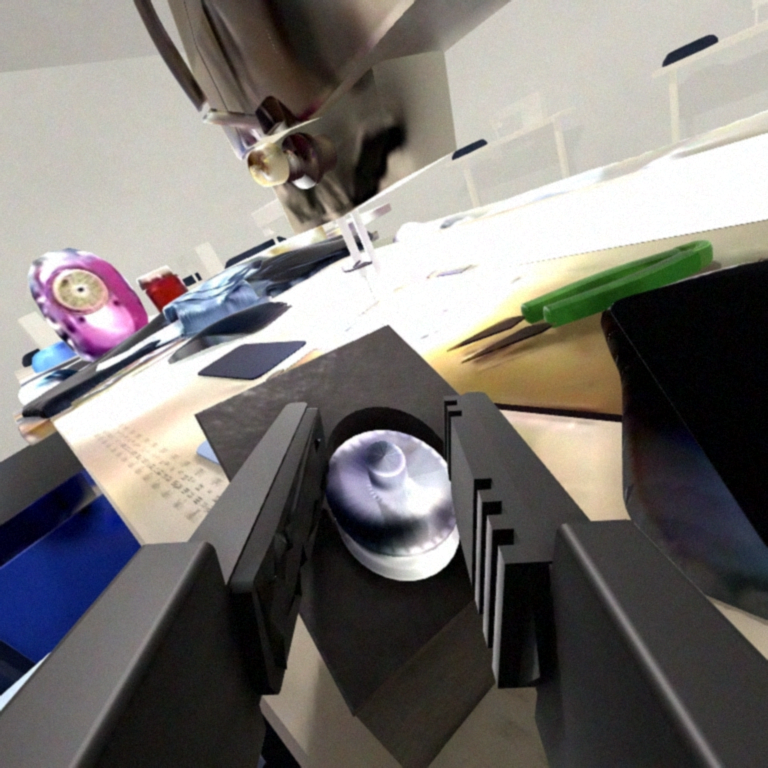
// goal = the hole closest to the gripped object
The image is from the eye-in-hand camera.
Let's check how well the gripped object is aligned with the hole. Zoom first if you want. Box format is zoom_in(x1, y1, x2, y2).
zoom_in(160, 298, 630, 768)
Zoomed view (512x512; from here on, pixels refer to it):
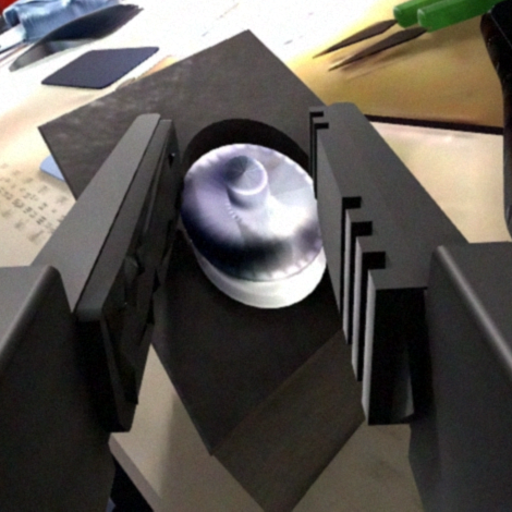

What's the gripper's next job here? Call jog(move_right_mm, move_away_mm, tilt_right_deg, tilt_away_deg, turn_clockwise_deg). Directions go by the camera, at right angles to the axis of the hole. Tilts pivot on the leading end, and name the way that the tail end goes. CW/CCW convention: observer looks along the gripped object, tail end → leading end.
jog(-2.8, 10.9, 9, -5, 0)

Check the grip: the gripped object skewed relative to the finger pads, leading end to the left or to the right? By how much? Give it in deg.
Right, 1 degree
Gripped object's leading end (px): (256, 234)
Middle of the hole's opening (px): (251, 179)
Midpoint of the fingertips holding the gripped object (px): (248, 153)
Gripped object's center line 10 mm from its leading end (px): (253, 203)
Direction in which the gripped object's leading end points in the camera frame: [0.07, 0.71, 0.71]
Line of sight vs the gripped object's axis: 27 degrees
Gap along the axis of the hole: 2.5 mm
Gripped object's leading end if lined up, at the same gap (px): (252, 173)
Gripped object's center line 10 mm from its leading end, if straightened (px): (262, 210)
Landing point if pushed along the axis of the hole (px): (255, 239)
